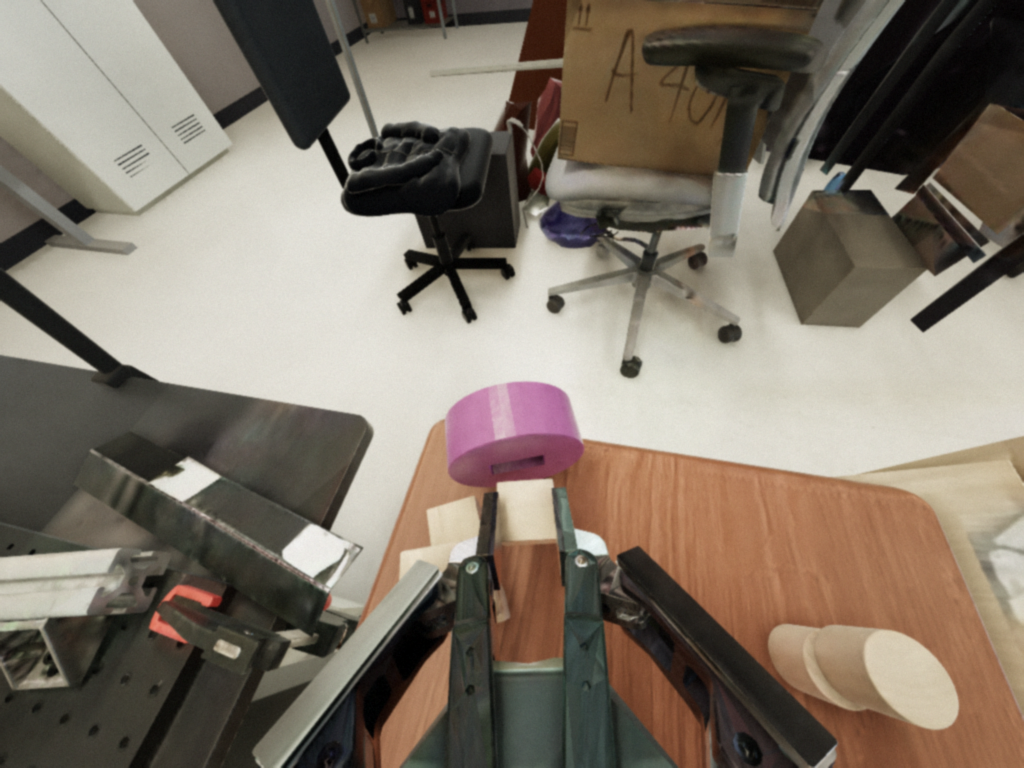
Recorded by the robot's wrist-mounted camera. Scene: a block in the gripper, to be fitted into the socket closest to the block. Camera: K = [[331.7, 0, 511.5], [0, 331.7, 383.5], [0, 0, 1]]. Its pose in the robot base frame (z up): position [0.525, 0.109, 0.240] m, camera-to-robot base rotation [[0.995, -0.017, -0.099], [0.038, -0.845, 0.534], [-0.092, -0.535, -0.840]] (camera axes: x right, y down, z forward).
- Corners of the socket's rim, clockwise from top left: (488, 465), (544, 454), (544, 464), (492, 474)
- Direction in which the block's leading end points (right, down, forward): [-0.04, -0.83, 0.55]
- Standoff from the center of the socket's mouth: 11.9 mm

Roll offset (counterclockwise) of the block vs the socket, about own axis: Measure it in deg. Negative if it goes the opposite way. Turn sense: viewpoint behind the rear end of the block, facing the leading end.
+1

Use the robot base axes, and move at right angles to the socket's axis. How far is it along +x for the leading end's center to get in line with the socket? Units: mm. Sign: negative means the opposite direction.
-2.4

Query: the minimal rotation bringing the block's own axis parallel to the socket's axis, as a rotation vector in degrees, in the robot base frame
[1, 0, 7]

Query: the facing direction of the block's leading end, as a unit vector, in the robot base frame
[-0.08, 1.00, -0.02]
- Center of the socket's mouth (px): (517, 465)
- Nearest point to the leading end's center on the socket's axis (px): (521, 485)

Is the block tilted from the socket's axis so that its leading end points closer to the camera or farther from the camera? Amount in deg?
1° farther
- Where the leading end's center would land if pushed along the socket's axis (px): (521, 463)
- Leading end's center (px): (525, 484)

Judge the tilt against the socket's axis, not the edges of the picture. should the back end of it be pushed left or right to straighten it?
right

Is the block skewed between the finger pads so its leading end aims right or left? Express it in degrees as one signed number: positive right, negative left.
0

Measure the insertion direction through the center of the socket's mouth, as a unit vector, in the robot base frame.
[-0.20, 0.98, 0.00]
